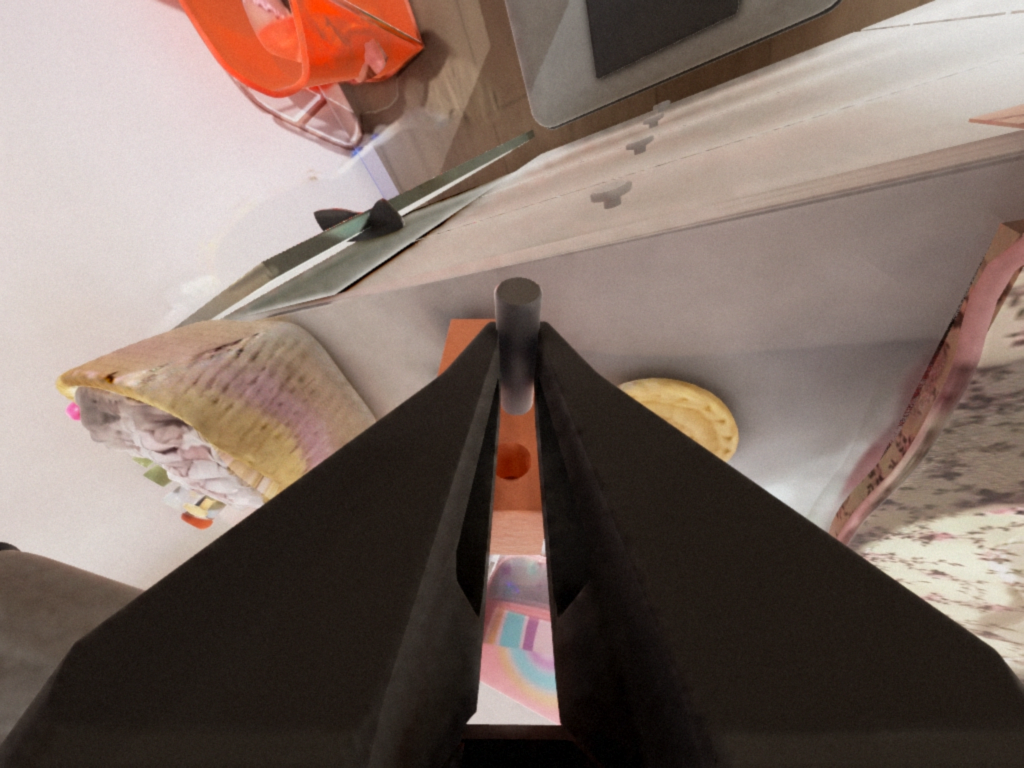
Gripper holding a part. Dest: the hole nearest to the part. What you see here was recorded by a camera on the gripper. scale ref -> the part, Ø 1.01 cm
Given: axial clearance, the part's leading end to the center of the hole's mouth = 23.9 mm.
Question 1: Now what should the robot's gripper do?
Tilt the part's back end 8° farther from the camera, pivoting on its leading end. Move the part 2 mm left and 6 mm closer to the camera. Then push it straight in.
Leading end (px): [516, 404]
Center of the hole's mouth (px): [510, 460]
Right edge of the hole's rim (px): [531, 460]
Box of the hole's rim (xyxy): [489, 442, 531, 479]
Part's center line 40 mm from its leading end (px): [518, 307]
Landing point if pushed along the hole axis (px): [516, 445]
